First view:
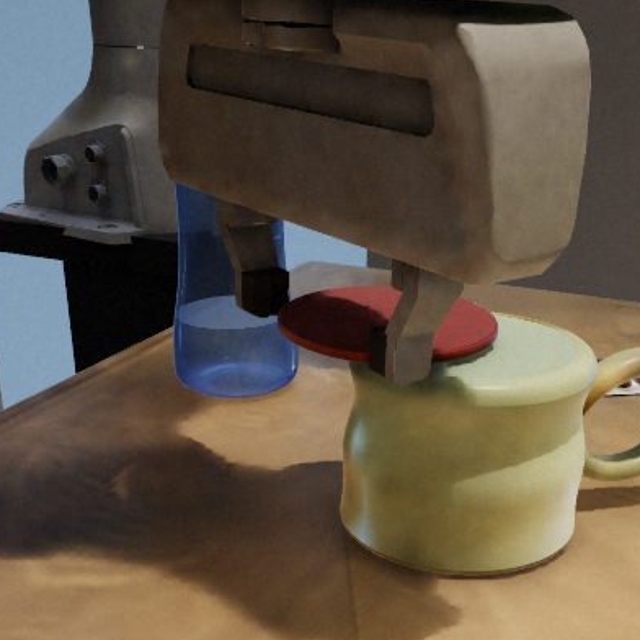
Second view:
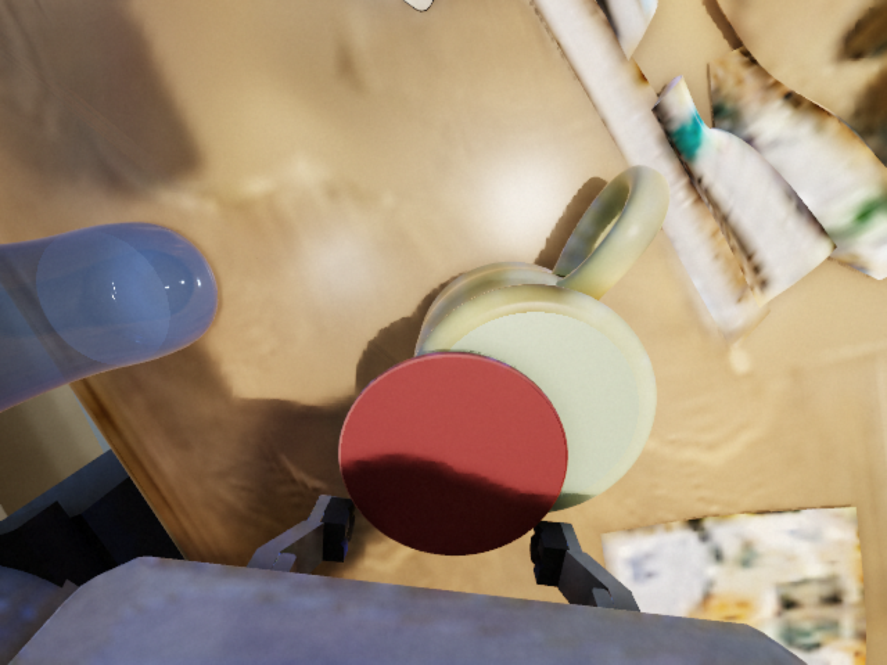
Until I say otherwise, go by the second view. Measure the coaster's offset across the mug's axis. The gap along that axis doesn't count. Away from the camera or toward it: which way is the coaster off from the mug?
away
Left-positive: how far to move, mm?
-32 mm
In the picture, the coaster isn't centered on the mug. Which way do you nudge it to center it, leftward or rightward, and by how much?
Rightward, 32 mm
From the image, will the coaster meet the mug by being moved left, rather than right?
No
